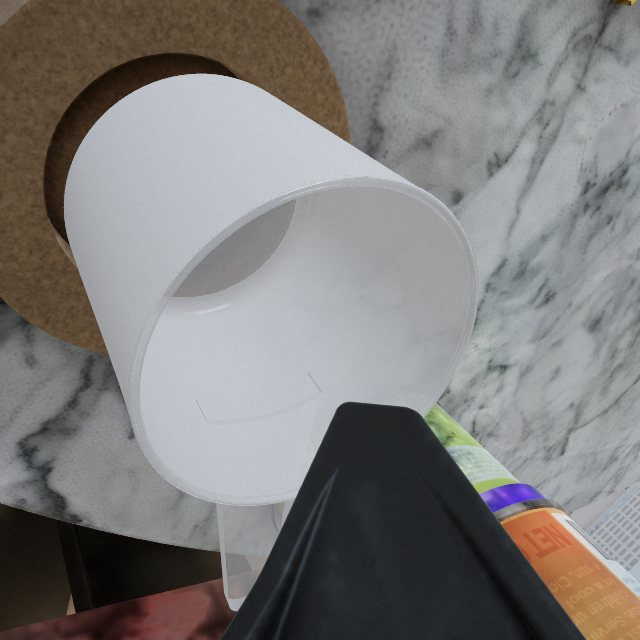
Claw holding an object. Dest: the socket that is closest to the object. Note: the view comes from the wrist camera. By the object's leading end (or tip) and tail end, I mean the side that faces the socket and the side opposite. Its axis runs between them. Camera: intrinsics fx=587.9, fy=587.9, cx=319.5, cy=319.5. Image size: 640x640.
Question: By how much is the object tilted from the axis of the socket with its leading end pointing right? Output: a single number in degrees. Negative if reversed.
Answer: 2
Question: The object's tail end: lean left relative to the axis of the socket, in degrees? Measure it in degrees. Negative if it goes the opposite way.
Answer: 2
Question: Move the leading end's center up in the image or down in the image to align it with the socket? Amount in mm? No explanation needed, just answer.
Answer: Down, 3.2 mm
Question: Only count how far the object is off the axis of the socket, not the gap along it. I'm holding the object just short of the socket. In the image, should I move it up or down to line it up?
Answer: down
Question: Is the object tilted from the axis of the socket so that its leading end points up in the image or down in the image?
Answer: Up
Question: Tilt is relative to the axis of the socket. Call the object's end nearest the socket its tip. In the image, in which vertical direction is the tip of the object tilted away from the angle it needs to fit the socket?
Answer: Up
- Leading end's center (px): [198, 203]
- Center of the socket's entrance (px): [182, 191]
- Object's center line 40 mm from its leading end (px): [295, 329]
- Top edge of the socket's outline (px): [163, 52]
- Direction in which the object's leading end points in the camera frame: [-0.45, -0.54, 0.71]
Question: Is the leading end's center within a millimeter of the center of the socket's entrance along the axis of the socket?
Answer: No
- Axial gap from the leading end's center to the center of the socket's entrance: 14.7 mm
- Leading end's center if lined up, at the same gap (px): [208, 218]
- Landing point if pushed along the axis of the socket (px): [173, 177]
